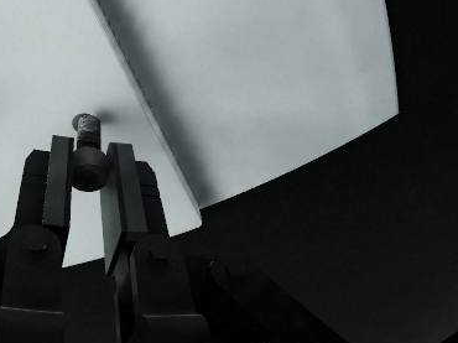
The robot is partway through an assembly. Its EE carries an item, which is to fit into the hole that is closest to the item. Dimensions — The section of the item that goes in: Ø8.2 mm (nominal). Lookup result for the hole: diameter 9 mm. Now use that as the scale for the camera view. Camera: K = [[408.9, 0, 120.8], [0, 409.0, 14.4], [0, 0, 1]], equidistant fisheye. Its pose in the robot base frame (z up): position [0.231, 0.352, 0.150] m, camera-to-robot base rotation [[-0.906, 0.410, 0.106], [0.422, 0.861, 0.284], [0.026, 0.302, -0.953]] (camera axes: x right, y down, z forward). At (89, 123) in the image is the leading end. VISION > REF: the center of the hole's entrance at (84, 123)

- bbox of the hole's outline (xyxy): [72, 113, 96, 133]
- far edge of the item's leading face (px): (88, 132)
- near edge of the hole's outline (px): (85, 113)
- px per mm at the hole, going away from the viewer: 2.2
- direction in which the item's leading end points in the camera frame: [-0.05, -0.38, 0.92]
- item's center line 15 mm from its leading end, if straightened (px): (87, 147)
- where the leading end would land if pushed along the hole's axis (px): (90, 116)
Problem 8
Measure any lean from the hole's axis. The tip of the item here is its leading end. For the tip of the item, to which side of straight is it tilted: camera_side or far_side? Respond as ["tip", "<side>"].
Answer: ["tip", "camera_side"]
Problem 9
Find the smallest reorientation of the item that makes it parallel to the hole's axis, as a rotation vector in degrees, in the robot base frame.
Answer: [5, -1, 0]
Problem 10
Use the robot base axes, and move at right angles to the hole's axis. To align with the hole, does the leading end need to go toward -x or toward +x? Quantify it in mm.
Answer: +x, 3 mm
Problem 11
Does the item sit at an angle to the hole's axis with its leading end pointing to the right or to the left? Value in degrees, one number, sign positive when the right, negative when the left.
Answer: -2
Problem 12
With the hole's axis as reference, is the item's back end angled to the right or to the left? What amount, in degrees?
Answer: right, 2 deg
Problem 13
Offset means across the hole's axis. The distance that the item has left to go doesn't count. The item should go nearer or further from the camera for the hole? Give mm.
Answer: Further, 4 mm.
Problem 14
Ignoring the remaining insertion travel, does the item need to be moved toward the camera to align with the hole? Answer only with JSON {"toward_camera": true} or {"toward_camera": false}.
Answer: {"toward_camera": false}
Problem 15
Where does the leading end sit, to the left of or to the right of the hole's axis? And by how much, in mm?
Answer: right, 2 mm
